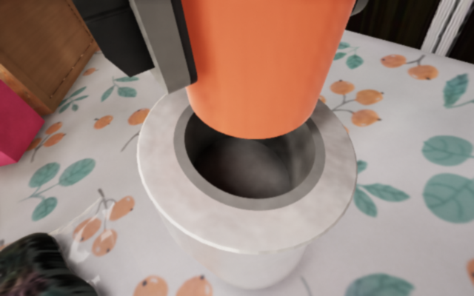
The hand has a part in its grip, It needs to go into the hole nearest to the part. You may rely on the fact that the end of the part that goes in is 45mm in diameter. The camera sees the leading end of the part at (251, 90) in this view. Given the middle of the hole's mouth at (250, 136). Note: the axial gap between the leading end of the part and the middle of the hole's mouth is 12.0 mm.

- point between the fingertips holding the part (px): (255, 15)
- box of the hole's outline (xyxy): [184, 92, 315, 198]
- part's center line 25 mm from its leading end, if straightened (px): (265, 16)
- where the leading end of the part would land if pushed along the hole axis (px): (246, 113)
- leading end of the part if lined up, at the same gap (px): (256, 114)

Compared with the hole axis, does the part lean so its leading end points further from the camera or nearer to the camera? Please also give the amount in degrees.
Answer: further, 2.4°

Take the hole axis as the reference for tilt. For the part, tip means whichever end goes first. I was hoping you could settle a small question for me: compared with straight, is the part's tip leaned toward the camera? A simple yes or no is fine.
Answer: No

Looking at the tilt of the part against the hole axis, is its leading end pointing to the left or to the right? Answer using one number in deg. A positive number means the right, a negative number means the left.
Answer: 6.6

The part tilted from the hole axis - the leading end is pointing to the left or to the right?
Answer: right

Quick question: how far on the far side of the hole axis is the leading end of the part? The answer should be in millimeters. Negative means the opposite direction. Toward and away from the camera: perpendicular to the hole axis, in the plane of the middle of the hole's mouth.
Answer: 10.9
